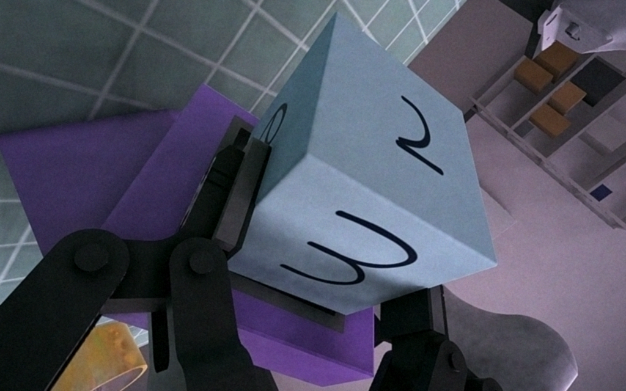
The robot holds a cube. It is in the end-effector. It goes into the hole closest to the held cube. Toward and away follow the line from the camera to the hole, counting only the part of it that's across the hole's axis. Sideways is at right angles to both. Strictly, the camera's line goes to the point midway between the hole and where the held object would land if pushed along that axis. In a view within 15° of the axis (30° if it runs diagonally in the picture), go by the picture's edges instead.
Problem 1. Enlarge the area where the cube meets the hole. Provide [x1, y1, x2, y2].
[110, 1, 500, 391]
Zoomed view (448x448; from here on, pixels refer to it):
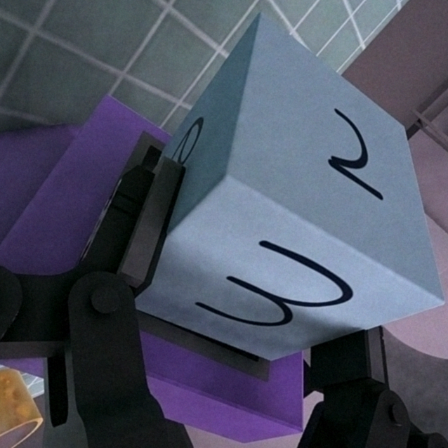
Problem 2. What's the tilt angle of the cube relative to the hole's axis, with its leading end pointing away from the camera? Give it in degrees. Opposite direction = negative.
4
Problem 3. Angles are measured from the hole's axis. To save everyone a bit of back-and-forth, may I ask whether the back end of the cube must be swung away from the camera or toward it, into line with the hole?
Away
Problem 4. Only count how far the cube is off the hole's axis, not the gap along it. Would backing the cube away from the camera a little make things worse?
Yes
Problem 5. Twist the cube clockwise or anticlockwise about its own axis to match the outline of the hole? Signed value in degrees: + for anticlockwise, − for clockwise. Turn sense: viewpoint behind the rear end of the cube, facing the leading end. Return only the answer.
-1
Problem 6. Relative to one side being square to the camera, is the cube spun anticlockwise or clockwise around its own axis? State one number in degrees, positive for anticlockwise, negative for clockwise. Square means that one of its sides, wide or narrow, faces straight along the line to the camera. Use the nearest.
32
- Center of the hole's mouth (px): [200, 244]
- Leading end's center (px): [213, 248]
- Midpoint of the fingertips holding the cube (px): [260, 235]
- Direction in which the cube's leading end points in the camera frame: [-0.55, 0.46, 0.70]
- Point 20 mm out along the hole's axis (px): [229, 219]
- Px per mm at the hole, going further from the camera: 1.8
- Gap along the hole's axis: 4 mm
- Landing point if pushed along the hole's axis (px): [208, 252]
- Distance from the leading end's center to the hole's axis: 5 mm
